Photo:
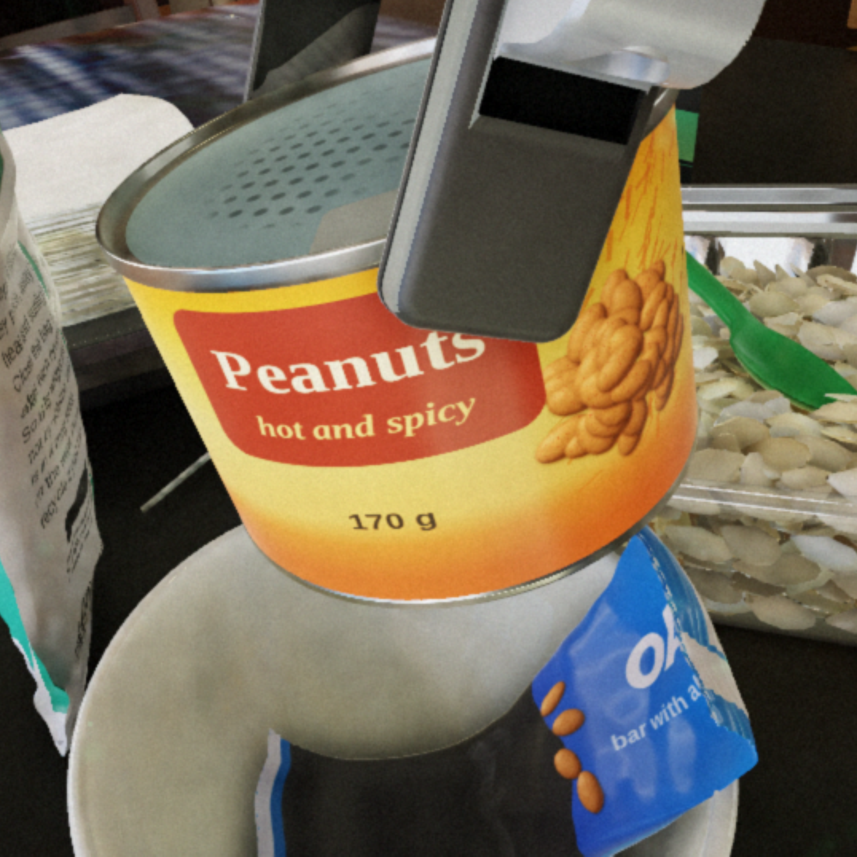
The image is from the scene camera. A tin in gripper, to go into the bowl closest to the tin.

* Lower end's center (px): [450, 431]
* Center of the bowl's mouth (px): [384, 690]
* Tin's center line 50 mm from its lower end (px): [381, 181]
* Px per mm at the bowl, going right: 5.5
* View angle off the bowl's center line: 37 deg
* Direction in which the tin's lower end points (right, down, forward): [0.30, 0.79, 0.53]
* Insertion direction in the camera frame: [0.13, 0.83, 0.55]
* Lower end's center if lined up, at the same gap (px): [364, 550]
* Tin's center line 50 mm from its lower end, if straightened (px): [436, 169]
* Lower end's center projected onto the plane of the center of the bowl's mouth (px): [458, 566]

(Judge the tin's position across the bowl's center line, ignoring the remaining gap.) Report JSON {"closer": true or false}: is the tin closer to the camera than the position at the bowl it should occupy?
{"closer": false}

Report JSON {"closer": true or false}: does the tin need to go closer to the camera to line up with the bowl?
{"closer": true}

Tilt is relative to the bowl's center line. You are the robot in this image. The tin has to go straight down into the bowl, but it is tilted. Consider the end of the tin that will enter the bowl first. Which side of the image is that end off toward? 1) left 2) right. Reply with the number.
2

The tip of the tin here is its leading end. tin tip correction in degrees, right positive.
-10
